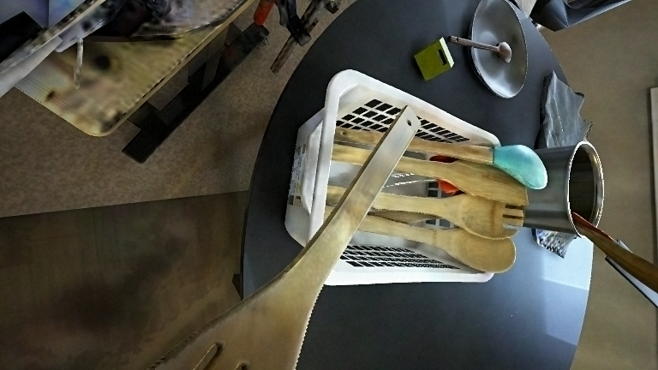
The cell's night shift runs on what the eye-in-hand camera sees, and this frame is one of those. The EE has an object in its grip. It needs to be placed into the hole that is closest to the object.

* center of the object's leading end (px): (412, 115)
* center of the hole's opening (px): (441, 57)
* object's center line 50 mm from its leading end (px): (394, 140)

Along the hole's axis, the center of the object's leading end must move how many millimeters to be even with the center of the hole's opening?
Can't tell exactly from nearly end-on: probably 216 to 265 mm. A side view would help.
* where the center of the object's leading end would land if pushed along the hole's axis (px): (446, 62)

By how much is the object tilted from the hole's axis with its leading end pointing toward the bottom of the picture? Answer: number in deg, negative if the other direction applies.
-4

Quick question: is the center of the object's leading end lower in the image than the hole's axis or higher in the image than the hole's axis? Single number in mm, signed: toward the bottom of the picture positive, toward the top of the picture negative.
6

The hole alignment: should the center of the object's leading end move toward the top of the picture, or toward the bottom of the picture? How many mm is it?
up, 6 mm

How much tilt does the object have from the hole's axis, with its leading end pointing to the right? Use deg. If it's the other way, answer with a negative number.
3

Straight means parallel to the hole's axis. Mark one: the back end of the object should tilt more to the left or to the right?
right

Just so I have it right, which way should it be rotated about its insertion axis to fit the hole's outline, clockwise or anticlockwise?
Clockwise

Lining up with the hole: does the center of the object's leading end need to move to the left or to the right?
left

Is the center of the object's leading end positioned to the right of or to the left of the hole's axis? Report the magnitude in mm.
right, 9 mm
